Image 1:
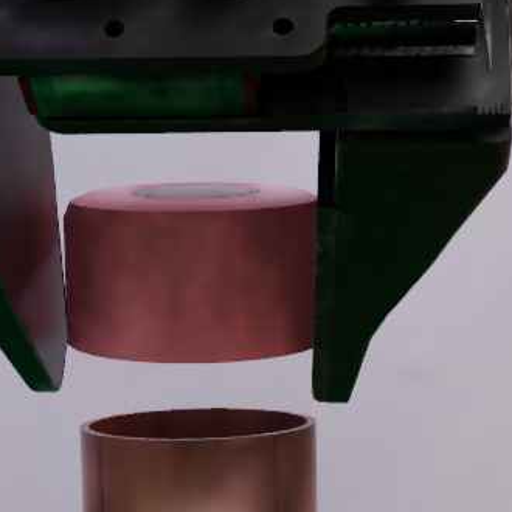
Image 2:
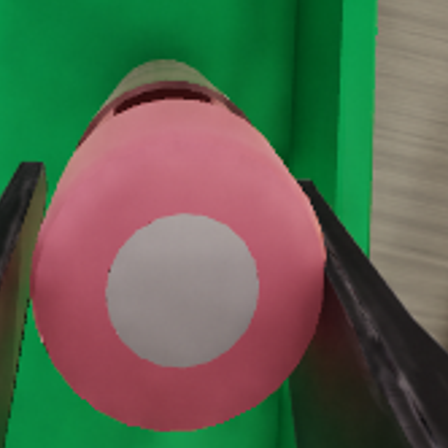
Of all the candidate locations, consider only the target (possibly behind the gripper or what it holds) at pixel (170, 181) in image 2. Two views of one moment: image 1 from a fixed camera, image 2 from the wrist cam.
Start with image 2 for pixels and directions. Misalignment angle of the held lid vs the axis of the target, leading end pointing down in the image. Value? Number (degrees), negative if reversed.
-6

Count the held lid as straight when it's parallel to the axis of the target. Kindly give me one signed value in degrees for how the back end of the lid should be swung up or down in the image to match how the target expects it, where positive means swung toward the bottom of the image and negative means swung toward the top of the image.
-6°

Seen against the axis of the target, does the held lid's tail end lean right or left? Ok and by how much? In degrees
Right, 1°

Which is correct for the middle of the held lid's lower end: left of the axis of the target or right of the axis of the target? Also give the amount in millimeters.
0 mm

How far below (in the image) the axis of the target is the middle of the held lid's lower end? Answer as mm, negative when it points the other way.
3

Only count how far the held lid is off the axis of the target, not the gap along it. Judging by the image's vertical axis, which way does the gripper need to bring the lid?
Up
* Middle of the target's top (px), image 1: (197, 422)
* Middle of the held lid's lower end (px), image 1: (196, 337)
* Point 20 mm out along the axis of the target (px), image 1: (194, 308)
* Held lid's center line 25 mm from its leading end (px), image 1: (194, 191)
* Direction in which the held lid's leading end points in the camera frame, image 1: [0.02, 0.98, 0.22]
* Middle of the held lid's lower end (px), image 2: (174, 220)
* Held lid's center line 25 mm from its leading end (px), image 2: (183, 290)
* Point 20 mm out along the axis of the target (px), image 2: (173, 208)
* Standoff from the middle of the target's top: 15 mm
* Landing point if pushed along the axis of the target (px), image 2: (172, 198)
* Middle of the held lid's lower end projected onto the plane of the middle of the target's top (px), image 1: (199, 425)

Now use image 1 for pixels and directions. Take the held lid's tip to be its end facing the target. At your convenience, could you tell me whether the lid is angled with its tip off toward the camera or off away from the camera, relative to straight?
Away

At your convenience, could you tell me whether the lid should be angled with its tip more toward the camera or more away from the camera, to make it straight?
Toward
